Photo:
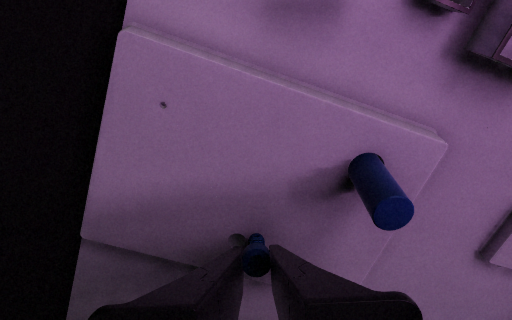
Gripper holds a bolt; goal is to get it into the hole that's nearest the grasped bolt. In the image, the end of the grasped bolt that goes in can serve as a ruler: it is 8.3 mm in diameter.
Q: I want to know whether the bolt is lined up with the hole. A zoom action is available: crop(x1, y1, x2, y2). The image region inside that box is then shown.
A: crop(200, 190, 310, 300)
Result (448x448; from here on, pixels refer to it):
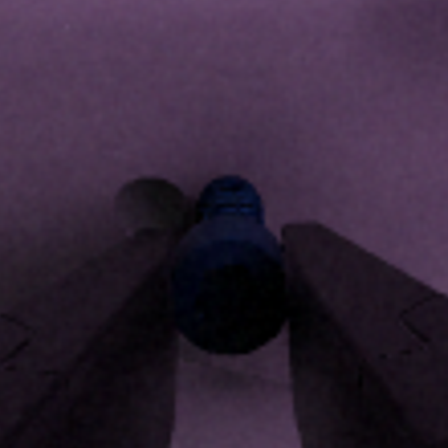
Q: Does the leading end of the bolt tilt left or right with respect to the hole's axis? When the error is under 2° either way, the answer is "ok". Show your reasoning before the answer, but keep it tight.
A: Leading end at (229, 208)
20 mm back along its center line: (231, 270)
If it were straight, that would be at (235, 324)
The difference has a component of 3.5 px left
At about 9.09 px/mm, that's 3.5 / 9.09 = 0.4 mm
Its tail end leans asin(0.4 / 20) = 1° that way, so its leading end points right
So: ok
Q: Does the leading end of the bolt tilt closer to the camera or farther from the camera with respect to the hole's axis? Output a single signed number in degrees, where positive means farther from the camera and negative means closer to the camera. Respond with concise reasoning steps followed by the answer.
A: Leading end at (229, 208)
20 mm back along its center line: (231, 270)
If it were straight, that would be at (235, 324)
The difference has a component of 46.7 px closer to the camera
At about 7.01 px/mm, that's 46.7 / 7.01 = 6.7 mm
Its tail end leans asin(6.7 / 20) = 20° that way, so its leading end points farther from the camera
So: 20
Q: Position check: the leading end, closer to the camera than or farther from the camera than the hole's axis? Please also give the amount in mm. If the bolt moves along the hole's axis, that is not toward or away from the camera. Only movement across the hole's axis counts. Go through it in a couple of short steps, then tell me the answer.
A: Leading end at (229, 208), hole at (149, 207)
Gap along the axis ≈ 3.2 mm
Pushed straight in, it lands at (228, 191)
Its miss has a component of 14.1 px closer to the camera
Scale that way ≈ 6.43 px/mm
Offset = 14.1 / 6.43 = 2.2 mm
So: 2.2 mm closer
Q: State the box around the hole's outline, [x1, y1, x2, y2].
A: [113, 178, 185, 235]
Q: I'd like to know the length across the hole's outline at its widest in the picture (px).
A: 72
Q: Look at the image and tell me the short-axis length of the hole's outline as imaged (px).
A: 58
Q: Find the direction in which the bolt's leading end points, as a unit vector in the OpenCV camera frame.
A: [-0.01, -0.12, 0.99]
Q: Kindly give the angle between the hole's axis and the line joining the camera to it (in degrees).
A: 39
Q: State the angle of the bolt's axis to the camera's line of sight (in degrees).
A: 19
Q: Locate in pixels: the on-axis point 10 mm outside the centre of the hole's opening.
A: (147, 261)
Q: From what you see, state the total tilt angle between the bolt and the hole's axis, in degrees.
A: 19
